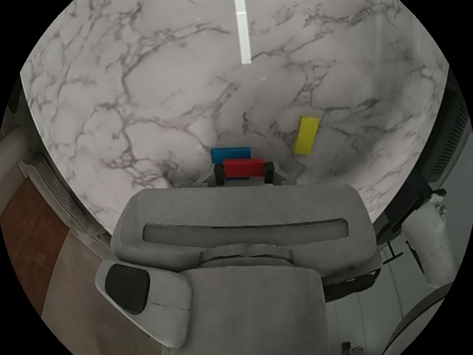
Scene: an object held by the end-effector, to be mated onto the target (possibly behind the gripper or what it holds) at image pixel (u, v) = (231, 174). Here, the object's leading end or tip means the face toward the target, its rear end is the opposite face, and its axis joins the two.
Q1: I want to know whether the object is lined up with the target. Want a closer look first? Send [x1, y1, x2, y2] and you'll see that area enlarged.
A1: [190, 90, 300, 200]
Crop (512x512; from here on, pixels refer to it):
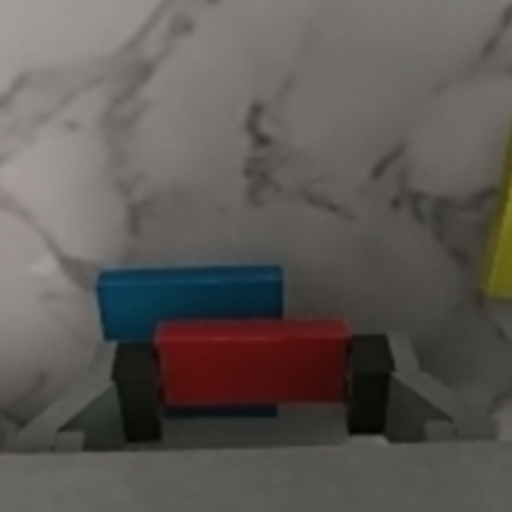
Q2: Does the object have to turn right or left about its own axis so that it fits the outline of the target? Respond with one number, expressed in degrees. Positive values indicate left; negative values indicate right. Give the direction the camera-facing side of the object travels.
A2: 0
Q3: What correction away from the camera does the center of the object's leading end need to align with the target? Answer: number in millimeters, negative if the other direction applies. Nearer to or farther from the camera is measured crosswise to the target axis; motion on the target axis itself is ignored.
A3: 15.8
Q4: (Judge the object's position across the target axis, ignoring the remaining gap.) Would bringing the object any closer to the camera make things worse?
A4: Yes
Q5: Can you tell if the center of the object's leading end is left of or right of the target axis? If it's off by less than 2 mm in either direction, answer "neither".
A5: right
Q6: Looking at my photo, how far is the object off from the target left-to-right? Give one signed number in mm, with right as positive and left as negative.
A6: +14.5 mm
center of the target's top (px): (192, 390)
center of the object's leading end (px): (252, 353)
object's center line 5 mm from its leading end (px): (252, 366)
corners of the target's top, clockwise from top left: (102, 361), (279, 358), (277, 418), (111, 421)
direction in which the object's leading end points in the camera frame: [0.02, -0.66, 0.75]
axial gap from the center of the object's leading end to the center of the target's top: 4.3 mm
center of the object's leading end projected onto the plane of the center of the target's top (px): (251, 341)
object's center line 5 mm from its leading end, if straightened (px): (252, 366)
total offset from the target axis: 21.4 mm
